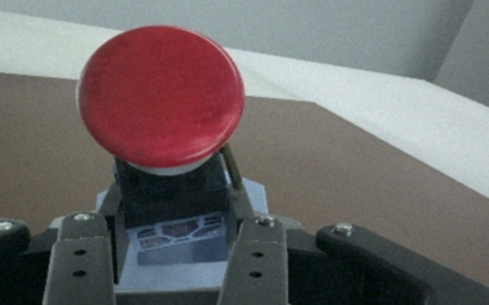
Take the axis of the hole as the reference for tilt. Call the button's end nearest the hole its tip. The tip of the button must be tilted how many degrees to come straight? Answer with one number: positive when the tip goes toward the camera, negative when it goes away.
+10°
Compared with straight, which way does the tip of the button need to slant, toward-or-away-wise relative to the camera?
Toward the camera
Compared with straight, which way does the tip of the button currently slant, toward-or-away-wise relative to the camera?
Away from the camera
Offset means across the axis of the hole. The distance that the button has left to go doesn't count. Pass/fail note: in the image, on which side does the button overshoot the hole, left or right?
Left
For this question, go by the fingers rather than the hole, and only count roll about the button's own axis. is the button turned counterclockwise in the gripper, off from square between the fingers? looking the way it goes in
yes
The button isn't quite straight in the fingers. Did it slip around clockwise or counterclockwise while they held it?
It slipped around counterclockwise, 10 degrees.
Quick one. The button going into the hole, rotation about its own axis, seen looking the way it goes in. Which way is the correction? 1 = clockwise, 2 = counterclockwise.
1
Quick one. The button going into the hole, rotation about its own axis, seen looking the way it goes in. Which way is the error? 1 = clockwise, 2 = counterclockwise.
2
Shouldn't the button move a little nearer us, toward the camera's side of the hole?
No
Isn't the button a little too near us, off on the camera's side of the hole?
Yes
